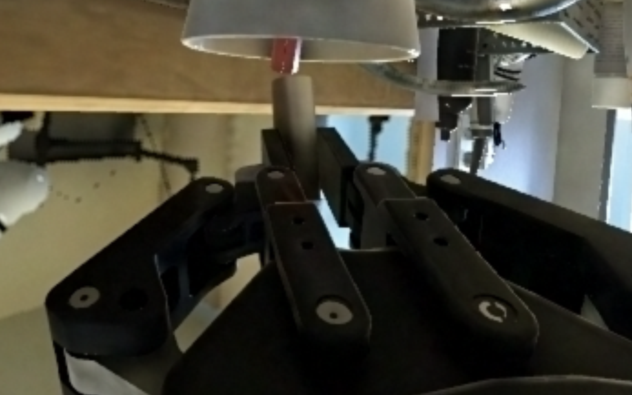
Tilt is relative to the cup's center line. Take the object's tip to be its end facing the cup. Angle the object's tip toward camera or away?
toward

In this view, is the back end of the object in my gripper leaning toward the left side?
No

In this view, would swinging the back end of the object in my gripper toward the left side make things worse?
No

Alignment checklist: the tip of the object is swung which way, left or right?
left
